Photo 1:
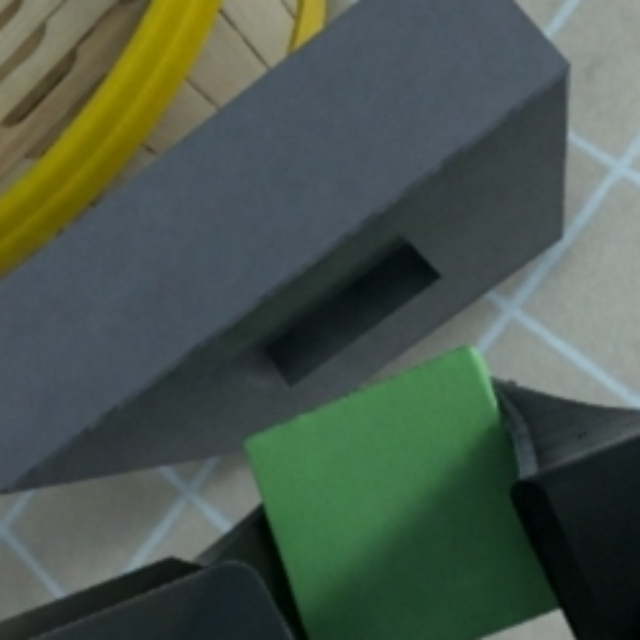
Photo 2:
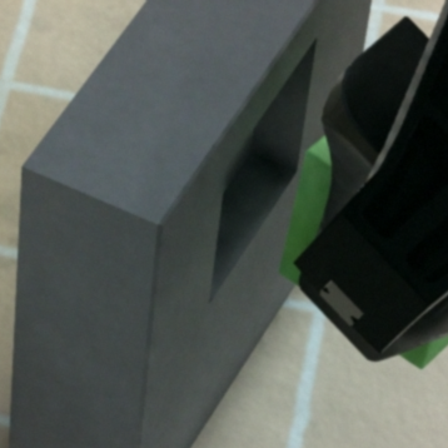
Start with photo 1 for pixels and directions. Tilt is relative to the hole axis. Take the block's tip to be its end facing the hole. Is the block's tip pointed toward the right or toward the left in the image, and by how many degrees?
Toward the right, 12°

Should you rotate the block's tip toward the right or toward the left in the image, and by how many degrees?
Toward the left, 12°

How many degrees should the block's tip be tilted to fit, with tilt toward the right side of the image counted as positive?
-12°

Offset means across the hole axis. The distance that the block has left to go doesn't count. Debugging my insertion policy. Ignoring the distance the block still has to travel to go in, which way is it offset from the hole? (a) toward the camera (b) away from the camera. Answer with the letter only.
a

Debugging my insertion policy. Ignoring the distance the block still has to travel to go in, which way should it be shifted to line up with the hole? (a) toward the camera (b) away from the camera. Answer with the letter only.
b

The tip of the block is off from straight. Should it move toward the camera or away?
away
